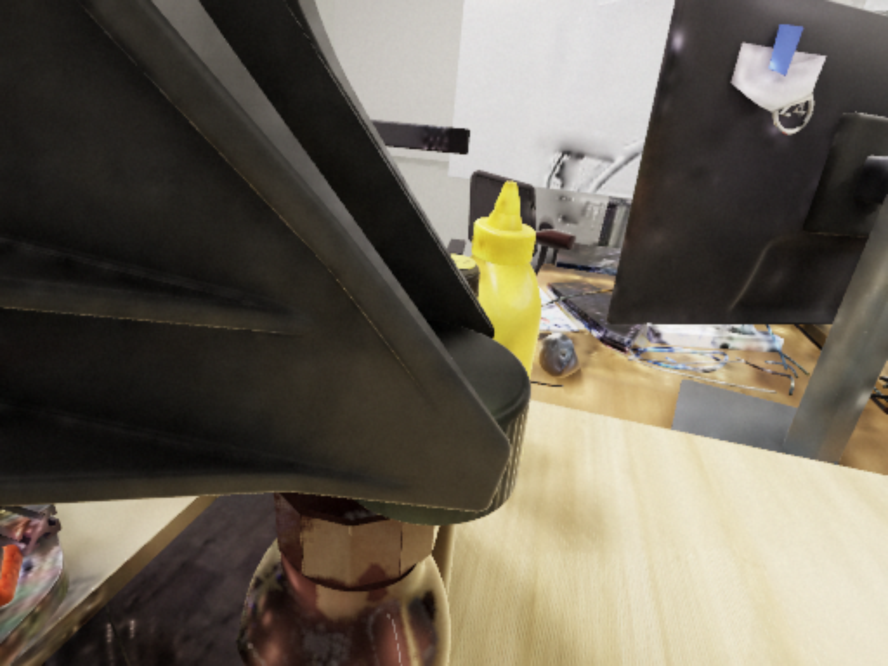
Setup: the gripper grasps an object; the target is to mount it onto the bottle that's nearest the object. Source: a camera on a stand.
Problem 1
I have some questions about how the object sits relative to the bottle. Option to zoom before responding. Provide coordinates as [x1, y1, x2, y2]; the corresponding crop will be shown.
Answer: [190, 196, 660, 666]
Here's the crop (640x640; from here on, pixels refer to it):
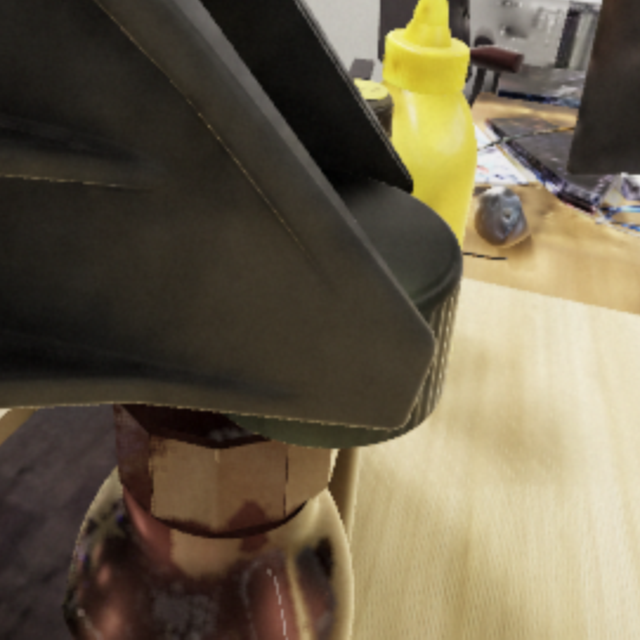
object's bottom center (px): (322, 344)
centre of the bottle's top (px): (233, 356)
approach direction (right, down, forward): [-0.09, 0.91, 0.40]
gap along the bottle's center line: 3.2 mm
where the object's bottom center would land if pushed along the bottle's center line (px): (320, 362)
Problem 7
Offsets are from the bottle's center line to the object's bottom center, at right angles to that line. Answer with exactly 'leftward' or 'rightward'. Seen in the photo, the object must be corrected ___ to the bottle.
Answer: leftward
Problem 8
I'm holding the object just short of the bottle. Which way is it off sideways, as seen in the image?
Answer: Right.
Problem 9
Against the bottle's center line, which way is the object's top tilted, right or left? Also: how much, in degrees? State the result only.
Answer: 1° left
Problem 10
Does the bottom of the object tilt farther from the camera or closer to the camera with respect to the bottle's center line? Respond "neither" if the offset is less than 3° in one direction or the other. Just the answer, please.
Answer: neither
